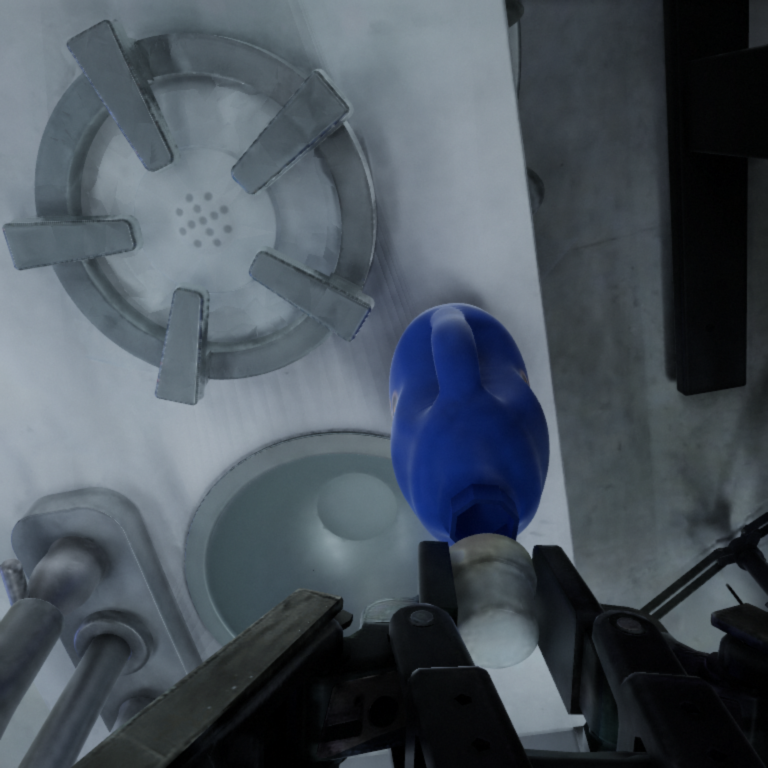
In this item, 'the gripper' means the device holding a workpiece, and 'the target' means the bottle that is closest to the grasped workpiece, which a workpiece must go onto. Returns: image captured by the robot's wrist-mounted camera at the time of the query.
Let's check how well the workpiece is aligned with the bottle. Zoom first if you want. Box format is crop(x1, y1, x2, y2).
crop(390, 430, 630, 670)
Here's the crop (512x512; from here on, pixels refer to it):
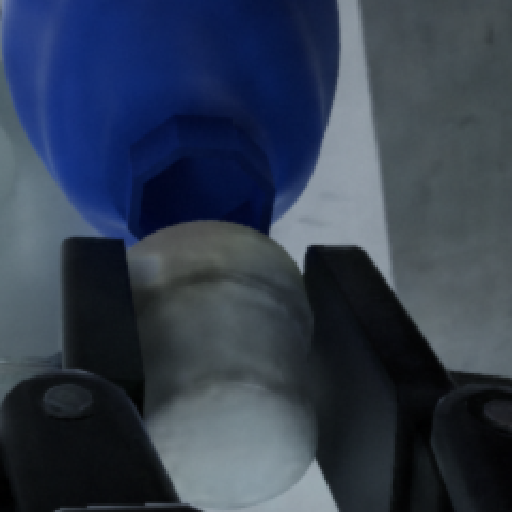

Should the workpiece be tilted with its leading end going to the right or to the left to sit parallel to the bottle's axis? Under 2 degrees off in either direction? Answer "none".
none

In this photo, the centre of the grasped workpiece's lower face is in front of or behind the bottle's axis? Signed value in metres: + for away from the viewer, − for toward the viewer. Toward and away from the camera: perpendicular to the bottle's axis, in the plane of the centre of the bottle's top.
0.0038

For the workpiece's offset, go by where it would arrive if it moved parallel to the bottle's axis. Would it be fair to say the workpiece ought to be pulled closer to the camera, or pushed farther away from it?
pulled

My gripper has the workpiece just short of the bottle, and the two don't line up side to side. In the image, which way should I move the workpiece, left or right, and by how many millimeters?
Right, 1.9 mm

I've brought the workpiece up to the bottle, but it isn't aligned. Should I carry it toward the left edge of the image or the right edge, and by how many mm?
The right edge, 1.9 mm
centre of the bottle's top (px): (201, 210)
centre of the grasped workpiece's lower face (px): (203, 300)
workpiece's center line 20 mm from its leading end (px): (224, 422)
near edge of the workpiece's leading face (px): (187, 218)
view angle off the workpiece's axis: 40.1 degrees
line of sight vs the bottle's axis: 35.9 degrees
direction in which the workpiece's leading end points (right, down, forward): [0.03, -0.40, 0.92]
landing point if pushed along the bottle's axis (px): (191, 236)
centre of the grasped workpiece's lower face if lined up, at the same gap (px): (214, 273)
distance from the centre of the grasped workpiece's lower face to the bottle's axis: 0.0042 m
